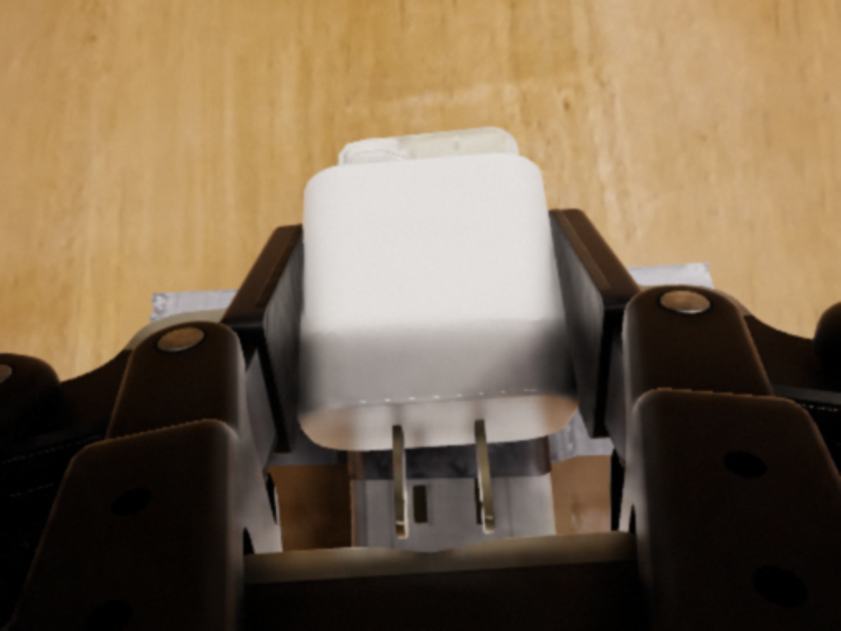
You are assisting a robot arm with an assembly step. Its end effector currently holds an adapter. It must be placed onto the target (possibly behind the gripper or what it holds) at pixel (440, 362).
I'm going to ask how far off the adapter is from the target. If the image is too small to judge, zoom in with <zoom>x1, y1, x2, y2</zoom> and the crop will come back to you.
<zoom>200, 70, 660, 530</zoom>
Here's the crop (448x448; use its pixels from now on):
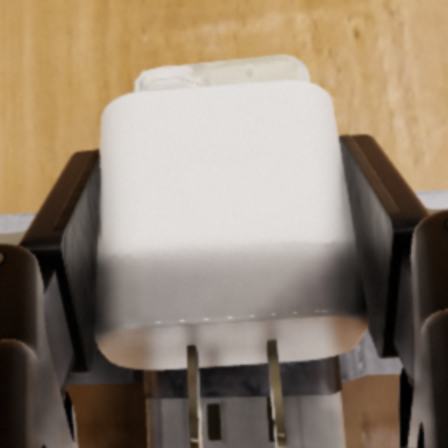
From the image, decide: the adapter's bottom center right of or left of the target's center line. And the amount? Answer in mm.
0.4 mm left
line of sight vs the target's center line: 9°
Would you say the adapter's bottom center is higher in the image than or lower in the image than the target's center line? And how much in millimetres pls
3.0 mm higher
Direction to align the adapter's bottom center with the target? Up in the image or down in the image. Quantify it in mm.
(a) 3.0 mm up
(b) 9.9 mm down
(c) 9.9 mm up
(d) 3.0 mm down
d
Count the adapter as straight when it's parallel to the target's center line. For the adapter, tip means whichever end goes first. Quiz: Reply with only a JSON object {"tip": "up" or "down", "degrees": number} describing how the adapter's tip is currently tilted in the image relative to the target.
{"tip": "down", "degrees": 12}
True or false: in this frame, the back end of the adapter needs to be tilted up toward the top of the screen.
False
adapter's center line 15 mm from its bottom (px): (224, 227)
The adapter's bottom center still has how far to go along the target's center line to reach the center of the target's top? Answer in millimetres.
Hard to tell from nearly end-on: probably 3 to 17 mm. A side view would help.
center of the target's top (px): (233, 284)
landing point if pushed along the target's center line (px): (231, 270)
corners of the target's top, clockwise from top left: (142, 185), (316, 171), (336, 395), (146, 403)
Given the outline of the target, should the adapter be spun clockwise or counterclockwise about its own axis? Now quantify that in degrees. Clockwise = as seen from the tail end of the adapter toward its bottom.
1° clockwise
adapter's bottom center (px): (227, 260)
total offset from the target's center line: 3.0 mm
